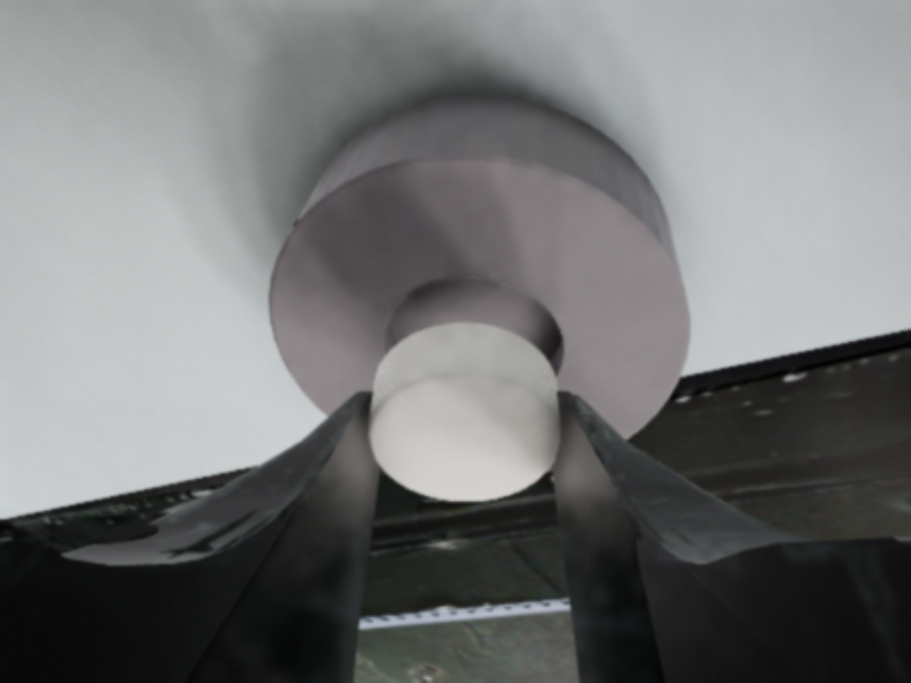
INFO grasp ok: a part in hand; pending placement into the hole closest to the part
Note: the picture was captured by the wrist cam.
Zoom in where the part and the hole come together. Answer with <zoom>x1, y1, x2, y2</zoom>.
<zoom>240, 200, 620, 580</zoom>
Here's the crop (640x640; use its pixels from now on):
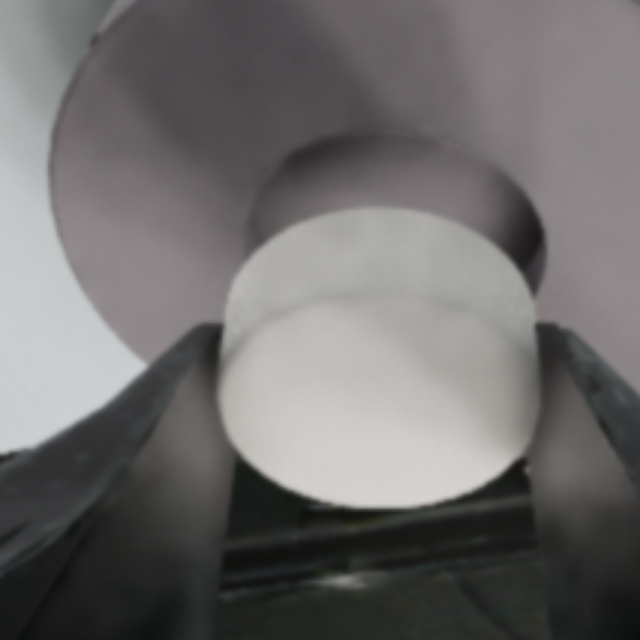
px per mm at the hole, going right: 6.5

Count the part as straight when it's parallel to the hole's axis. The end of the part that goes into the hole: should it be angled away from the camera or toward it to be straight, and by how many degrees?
Toward the camera, 2°

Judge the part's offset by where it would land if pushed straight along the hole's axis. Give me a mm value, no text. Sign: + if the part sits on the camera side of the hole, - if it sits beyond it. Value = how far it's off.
2

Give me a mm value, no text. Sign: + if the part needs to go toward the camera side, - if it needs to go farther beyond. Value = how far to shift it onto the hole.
-2
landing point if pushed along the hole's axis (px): (393, 242)

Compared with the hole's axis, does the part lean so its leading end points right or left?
left
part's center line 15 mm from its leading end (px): (378, 408)
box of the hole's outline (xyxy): [241, 130, 545, 356]
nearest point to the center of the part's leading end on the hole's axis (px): (379, 338)
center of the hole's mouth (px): (392, 253)
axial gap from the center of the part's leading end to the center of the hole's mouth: 18 mm
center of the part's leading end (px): (380, 327)
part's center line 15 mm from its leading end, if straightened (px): (367, 410)
